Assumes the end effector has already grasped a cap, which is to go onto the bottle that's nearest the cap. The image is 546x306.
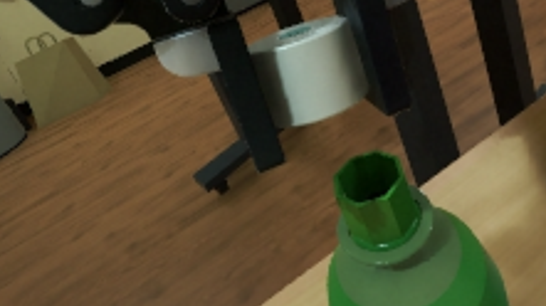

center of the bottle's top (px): (367, 176)
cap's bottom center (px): (317, 102)
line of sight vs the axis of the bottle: 49°
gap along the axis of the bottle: 36.8 mm
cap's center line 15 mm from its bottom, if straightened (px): (299, 56)
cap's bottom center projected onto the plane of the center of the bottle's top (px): (357, 200)
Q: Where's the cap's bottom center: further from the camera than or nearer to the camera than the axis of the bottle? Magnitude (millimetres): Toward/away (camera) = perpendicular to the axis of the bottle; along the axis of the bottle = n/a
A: 8.1 mm nearer
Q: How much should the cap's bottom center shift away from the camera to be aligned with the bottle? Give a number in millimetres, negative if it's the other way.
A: 8.1
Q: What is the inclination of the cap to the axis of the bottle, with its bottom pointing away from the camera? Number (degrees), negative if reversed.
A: -11
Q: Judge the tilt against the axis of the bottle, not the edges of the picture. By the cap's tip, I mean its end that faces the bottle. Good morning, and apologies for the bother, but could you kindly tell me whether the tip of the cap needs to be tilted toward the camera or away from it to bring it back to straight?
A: Away
